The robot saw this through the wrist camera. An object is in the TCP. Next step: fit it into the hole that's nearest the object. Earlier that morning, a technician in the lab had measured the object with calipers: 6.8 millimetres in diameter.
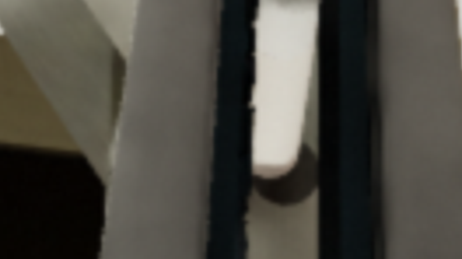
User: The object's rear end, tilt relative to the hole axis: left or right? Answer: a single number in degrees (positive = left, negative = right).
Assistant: 5
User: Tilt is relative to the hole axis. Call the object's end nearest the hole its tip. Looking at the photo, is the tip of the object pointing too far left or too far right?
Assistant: It's pointing too far right.
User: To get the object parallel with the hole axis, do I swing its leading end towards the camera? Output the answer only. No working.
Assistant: no
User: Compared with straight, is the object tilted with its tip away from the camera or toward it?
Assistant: It's tilted with its tip toward the camera.
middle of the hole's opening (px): [284, 170]
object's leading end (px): [268, 152]
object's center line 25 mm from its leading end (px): [281, 36]
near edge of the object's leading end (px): [261, 178]
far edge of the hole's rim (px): [293, 137]
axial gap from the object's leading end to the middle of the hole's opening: 3.5 mm
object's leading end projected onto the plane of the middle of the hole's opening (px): [265, 164]
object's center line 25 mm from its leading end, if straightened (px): [295, 57]
